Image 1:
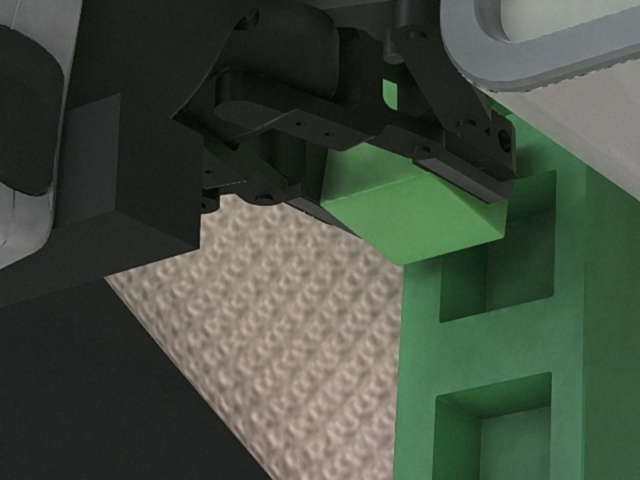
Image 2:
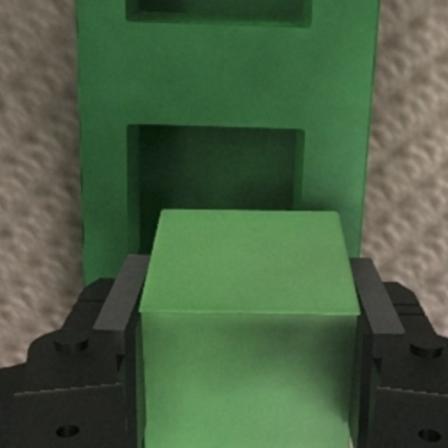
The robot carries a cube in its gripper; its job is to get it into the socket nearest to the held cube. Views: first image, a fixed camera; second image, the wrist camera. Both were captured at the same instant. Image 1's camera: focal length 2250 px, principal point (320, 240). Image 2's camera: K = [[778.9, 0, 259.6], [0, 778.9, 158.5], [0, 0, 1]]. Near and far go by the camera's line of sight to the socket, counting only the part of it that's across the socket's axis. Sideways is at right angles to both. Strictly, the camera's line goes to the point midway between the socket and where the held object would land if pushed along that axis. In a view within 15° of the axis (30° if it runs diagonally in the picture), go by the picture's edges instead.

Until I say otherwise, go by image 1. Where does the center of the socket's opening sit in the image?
(497, 246)
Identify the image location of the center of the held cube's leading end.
(456, 197)
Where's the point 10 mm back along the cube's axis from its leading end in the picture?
(435, 179)
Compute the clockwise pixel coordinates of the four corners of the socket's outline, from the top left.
(444, 200), (556, 168), (553, 296), (438, 323)
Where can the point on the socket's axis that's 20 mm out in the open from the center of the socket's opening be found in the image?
(454, 220)
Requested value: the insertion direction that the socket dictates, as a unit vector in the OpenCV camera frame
[0.63, 0.36, 0.69]
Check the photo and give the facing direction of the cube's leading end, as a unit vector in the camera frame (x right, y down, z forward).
[0.60, 0.48, 0.64]
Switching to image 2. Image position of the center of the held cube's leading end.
(248, 284)
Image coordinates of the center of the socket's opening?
(214, 210)
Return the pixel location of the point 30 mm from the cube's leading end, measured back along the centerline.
(248, 378)
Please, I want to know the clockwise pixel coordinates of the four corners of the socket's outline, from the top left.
(126, 123), (305, 129), (296, 291), (128, 287)
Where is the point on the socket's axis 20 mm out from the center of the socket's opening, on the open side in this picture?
(211, 246)
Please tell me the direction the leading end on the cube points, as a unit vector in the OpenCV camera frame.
[-0.01, -0.41, 0.91]
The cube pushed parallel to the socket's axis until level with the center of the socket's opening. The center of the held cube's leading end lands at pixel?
(248, 266)
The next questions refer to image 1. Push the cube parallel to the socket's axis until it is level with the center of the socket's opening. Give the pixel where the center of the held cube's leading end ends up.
(475, 209)
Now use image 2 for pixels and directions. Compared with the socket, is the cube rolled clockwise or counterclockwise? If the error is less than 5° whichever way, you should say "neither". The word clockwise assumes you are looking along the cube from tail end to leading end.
neither
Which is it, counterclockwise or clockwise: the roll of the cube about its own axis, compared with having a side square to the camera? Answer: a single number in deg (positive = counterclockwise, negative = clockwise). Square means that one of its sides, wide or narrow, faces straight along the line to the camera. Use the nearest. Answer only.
-0.7
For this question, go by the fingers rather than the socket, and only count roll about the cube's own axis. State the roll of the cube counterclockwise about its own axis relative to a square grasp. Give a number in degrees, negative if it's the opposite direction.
0.0
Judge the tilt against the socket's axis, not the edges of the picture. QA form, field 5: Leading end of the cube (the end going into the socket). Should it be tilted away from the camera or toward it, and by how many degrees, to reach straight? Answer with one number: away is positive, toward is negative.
7.5°
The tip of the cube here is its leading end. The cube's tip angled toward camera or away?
toward
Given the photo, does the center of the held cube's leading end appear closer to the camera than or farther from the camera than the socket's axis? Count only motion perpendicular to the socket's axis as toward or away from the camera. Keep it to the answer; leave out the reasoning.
Farther
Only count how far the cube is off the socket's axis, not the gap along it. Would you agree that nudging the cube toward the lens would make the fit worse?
No
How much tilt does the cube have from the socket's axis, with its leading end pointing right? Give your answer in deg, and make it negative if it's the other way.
0.8
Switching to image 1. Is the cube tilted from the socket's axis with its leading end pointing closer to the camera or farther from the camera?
Closer
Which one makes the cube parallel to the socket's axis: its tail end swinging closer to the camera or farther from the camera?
Closer
